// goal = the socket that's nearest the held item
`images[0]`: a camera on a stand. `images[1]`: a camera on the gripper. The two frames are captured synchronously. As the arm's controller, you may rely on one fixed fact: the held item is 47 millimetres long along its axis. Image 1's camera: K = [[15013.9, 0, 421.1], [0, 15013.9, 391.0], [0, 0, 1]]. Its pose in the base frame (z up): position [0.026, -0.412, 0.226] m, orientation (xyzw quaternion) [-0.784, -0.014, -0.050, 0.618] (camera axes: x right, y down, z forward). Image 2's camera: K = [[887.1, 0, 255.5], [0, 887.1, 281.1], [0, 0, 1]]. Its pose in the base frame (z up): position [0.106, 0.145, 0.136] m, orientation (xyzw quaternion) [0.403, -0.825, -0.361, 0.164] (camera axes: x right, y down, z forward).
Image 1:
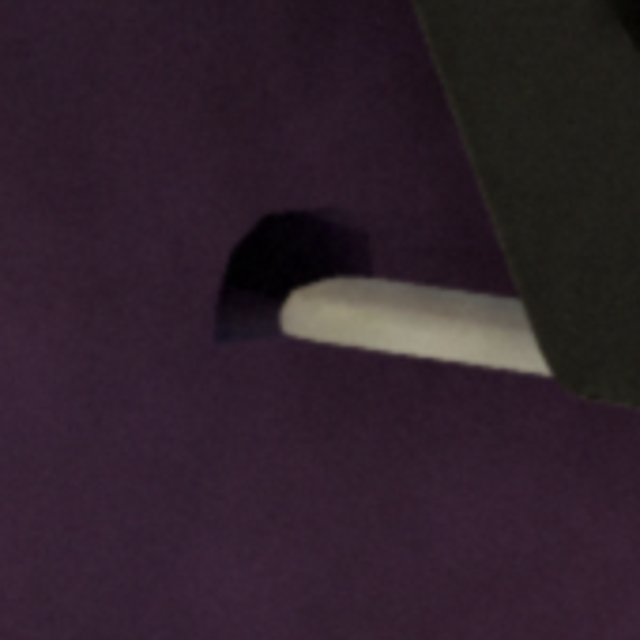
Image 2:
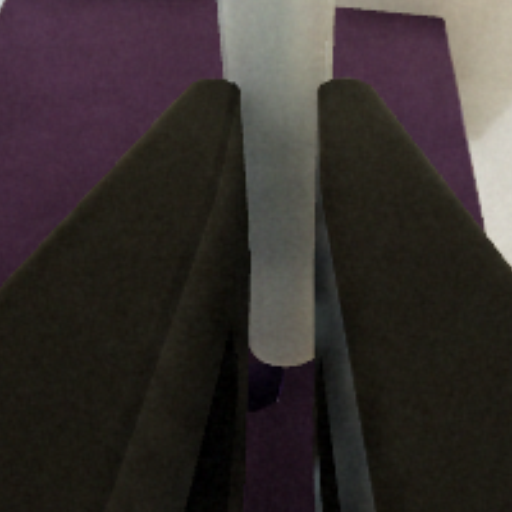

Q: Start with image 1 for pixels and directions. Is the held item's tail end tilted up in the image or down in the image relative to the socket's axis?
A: up
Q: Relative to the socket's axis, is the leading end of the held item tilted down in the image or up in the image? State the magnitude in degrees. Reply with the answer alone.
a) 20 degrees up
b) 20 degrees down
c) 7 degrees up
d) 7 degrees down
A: d
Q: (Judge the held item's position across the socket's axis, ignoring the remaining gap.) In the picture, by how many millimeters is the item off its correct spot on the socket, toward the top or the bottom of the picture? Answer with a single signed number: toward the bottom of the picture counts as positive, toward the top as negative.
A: +1 mm
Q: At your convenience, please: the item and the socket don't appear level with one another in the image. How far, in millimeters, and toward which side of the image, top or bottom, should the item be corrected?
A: Toward the top, 1 mm
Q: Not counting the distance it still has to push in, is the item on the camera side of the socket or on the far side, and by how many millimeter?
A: On the camera side, 4 mm.
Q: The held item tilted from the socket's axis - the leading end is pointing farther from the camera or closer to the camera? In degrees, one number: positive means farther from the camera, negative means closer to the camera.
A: -6
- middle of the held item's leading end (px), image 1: (293,299)
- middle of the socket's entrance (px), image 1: (297,272)
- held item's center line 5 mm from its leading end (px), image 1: (396,314)
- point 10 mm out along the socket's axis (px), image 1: (480,326)
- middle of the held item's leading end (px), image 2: (285,364)
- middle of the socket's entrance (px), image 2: (230,384)
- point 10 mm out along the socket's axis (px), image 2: (238,310)
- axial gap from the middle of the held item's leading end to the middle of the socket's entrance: 4 mm
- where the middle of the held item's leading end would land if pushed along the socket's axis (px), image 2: (280,390)
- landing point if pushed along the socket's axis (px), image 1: (225,278)
